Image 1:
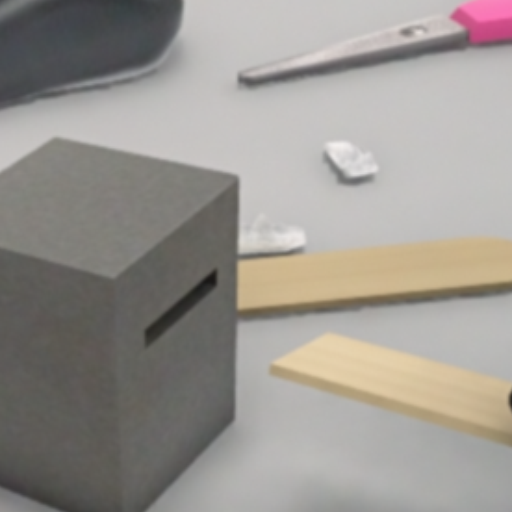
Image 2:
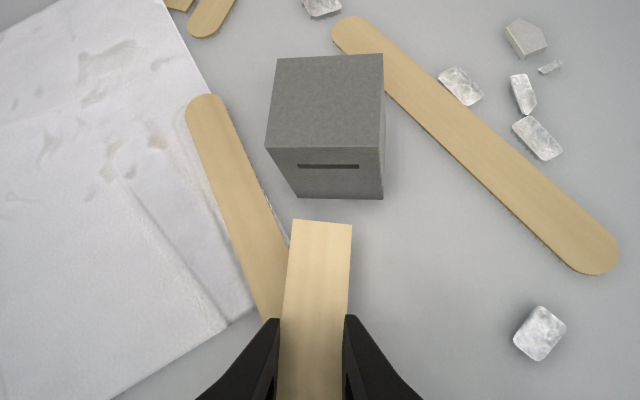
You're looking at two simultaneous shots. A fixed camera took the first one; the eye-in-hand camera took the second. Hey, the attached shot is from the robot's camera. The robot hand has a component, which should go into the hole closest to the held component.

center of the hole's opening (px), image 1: x=182, y=307
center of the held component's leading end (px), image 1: x=299, y=352
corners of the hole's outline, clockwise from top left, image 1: x=144, y=330, x=217, y=267, x=217, y=286, x=145, y=349
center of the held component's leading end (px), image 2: x=322, y=222
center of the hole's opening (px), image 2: x=328, y=166
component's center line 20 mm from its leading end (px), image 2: x=317, y=285
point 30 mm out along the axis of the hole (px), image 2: x=320, y=255
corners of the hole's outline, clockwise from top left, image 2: x=296, y=164, x=358, y=164, x=359, y=168, x=299, y=168
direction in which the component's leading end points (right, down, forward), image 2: [0.08, -0.94, 0.34]
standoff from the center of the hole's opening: 19 mm
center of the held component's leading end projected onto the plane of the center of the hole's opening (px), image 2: x=327, y=168
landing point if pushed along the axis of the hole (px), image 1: x=180, y=318
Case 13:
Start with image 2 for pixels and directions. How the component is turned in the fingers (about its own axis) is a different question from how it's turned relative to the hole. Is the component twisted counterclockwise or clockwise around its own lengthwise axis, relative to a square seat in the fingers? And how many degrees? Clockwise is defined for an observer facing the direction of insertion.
4.1° clockwise
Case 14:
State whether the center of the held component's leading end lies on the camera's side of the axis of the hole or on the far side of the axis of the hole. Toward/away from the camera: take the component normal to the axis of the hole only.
far side
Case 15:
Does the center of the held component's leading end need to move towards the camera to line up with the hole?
yes
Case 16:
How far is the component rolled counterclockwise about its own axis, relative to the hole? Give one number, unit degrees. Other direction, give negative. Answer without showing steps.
-15.4
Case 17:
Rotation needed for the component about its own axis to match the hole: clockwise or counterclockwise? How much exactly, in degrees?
15.4° counterclockwise
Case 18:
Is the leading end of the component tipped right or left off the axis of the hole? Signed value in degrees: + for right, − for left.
-0.2
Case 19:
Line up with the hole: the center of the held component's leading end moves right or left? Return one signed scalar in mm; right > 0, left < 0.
0
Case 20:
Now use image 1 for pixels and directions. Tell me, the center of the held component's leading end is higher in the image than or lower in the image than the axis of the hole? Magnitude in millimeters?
2 mm lower
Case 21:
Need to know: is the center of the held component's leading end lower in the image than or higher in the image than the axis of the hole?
lower
